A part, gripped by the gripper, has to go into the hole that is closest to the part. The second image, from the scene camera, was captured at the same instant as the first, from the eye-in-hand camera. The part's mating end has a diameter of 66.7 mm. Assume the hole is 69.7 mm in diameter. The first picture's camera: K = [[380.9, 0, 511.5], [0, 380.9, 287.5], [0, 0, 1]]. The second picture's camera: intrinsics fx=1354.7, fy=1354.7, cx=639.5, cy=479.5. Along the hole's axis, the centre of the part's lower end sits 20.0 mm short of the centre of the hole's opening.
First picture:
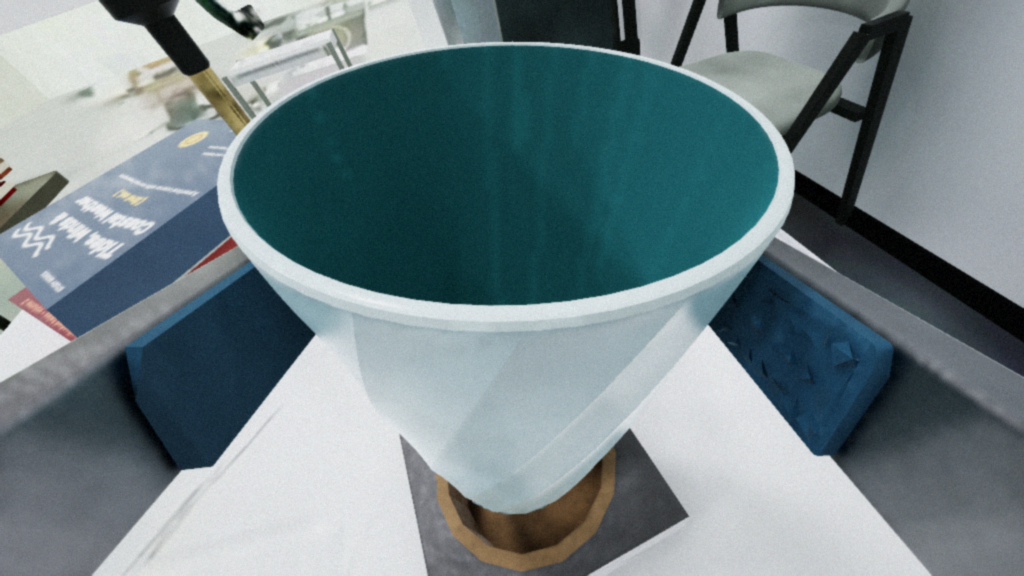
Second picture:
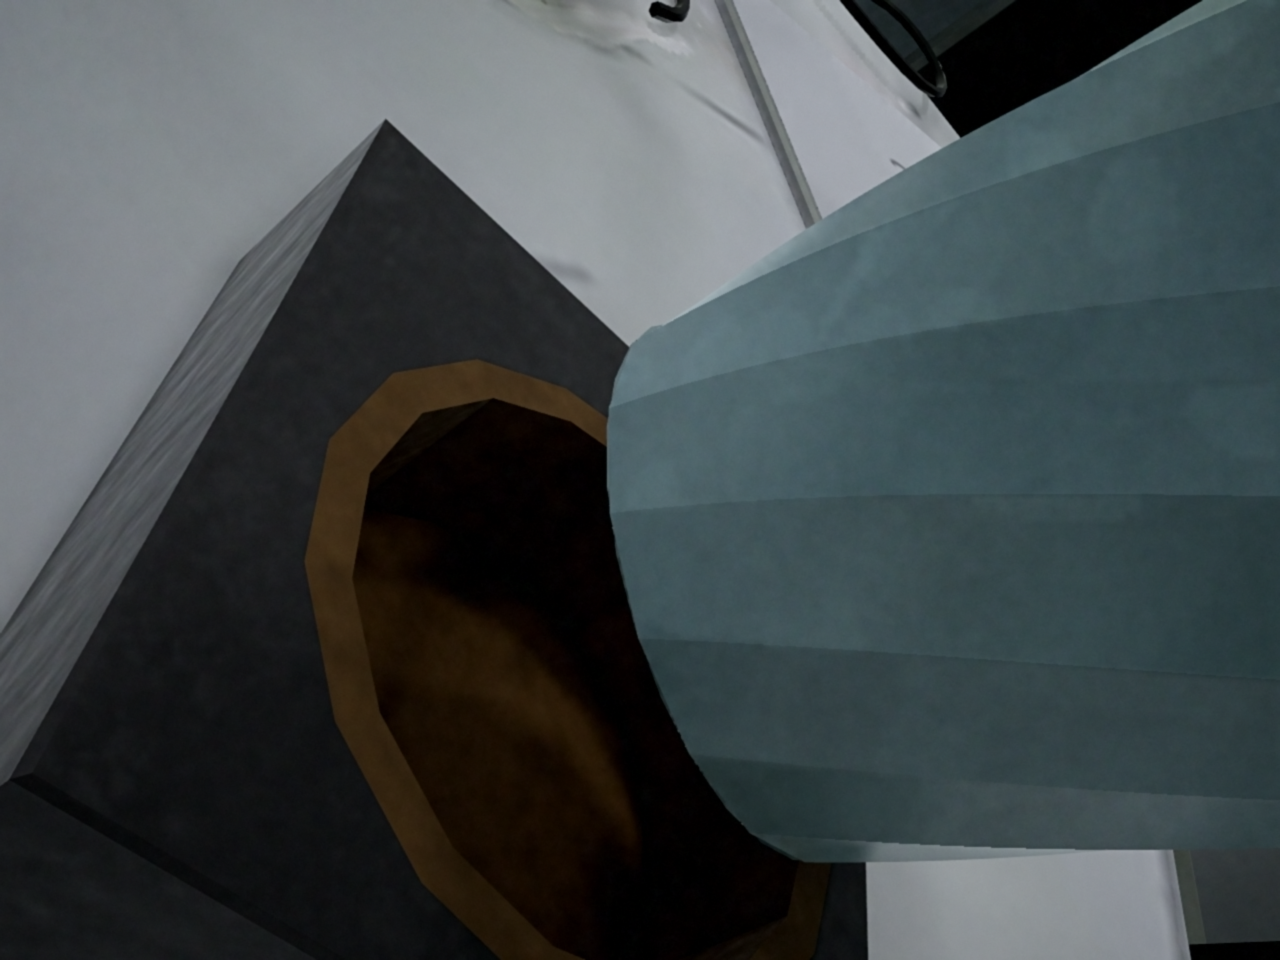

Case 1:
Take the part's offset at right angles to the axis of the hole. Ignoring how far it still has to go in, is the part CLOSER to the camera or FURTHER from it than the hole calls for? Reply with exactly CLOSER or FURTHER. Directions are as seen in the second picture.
FURTHER

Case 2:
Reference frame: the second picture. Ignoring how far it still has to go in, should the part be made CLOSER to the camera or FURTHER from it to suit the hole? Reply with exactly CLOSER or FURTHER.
CLOSER

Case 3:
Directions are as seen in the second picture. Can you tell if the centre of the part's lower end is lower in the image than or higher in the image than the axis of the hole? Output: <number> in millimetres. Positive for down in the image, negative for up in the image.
0.0

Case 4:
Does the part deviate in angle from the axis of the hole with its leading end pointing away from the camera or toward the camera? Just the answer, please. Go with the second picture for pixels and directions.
toward

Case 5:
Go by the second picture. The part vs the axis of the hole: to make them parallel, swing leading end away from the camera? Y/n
yes
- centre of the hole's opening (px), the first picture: (521, 457)
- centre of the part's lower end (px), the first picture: (513, 432)
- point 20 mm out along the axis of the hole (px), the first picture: (511, 441)
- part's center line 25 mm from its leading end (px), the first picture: (512, 404)
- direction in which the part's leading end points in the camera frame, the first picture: [0.01, 0.68, 0.73]
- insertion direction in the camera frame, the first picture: [0.23, 0.64, 0.73]
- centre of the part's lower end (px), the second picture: (758, 581)
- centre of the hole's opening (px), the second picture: (607, 668)
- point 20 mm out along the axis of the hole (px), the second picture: (744, 589)
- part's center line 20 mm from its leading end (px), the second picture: (935, 527)
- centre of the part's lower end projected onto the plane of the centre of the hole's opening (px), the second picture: (623, 658)
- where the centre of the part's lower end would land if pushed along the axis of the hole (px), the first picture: (523, 449)

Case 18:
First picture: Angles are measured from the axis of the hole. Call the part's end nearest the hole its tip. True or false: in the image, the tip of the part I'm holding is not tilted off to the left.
False

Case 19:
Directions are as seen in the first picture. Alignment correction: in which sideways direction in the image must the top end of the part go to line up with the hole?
Left
